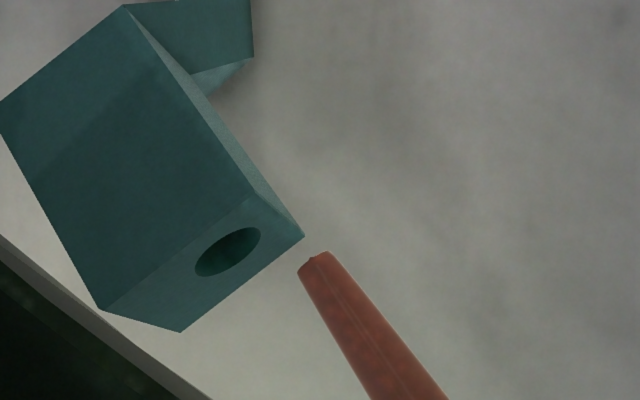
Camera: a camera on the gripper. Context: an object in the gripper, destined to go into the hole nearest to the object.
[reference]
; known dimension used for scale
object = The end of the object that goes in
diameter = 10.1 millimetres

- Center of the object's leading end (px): [309, 257]
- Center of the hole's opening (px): [228, 252]
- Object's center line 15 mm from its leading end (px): [366, 339]
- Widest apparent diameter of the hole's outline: 77 px
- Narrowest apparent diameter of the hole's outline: 30 px
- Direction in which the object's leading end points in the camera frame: [-0.56, -0.79, 0.24]
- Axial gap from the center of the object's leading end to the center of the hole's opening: 6.8 mm
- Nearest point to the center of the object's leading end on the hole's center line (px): [251, 287]
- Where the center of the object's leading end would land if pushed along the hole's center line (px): [285, 223]
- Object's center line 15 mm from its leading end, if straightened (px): [366, 336]
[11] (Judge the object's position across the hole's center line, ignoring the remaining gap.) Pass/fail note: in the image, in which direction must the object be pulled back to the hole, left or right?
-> Left
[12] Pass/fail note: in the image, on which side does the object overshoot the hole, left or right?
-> Right
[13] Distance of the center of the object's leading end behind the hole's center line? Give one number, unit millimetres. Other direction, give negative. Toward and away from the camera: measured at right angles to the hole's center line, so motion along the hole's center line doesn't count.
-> 3.5
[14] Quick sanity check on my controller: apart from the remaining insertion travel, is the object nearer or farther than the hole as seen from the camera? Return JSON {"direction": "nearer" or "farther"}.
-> {"direction": "farther"}
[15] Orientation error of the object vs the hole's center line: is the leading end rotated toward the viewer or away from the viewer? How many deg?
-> Toward, 9°
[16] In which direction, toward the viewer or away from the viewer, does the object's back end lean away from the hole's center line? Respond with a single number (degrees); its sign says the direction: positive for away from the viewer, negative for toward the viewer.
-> 9
